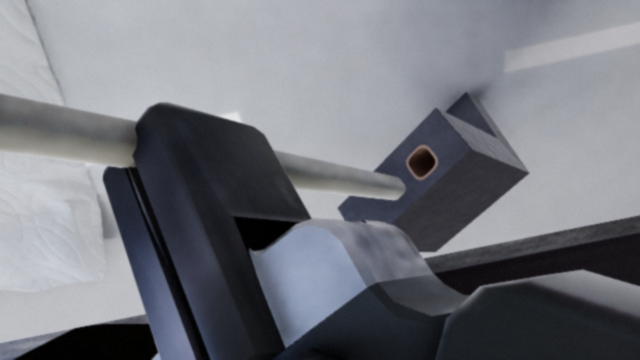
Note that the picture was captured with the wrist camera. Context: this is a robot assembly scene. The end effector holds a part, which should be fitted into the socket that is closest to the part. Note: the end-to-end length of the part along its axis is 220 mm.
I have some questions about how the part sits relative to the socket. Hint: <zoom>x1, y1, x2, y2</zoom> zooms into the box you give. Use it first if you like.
<zoom>310, 100, 470, 260</zoom>
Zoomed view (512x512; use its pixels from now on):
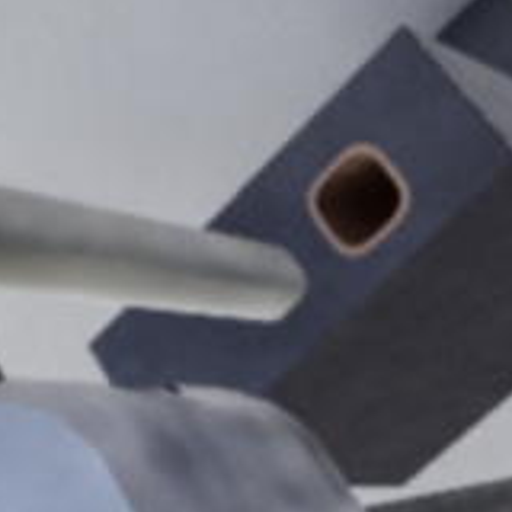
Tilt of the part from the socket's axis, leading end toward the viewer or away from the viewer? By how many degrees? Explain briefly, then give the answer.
If it were straight, the part would be seen about 32° from end-on
It's seen about 26° from end-on
Its tail end leans 32 - 26 = 6° toward the viewer, so its leading end points away from the viewer
Answer: 6° away
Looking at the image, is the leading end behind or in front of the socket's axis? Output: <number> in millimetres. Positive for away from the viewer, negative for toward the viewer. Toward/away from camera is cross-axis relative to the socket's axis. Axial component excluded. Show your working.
Leading end at (276,284), socket at (357,199)
Gap along the axis ≈ 9.6 mm
Pushed straight in, it lands at (331,295)
Its miss has a component of 0.3 px away from the viewer
Scale that way ≈ 9.68 px/mm
Offset = 0.3 / 9.68 = 0.0 mm
Answer: 0.0
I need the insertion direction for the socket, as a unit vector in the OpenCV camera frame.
[0.65, 0.12, 0.75]
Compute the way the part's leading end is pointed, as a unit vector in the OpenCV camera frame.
[0.57, 0.09, 0.81]
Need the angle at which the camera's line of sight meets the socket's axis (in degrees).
30
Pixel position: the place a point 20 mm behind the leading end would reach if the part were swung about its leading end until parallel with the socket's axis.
(137,255)
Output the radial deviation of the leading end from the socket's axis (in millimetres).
9.0
